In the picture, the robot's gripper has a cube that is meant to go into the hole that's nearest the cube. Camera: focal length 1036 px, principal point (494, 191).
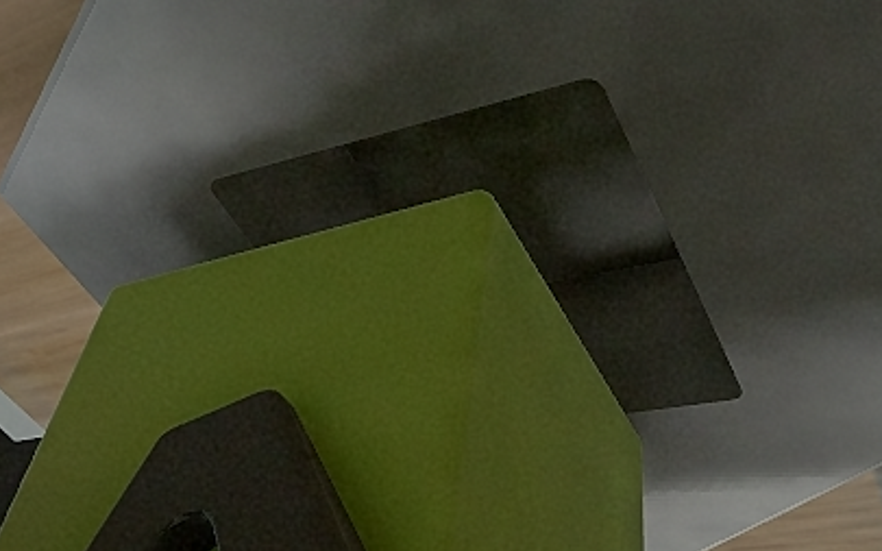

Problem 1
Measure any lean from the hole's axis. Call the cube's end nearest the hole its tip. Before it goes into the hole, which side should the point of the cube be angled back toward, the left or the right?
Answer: It should be angled back toward the right.

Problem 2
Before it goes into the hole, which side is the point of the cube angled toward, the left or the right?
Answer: It's angled toward the left.

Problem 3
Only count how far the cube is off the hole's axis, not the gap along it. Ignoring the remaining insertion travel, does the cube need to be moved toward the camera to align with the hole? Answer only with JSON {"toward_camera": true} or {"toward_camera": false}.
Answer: {"toward_camera": true}

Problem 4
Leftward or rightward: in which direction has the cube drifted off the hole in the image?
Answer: Leftward

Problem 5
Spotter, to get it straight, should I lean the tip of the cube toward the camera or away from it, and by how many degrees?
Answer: Away from the camera, 1.7°

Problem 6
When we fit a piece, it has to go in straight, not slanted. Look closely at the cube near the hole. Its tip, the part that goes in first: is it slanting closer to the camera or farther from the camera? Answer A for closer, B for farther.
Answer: A
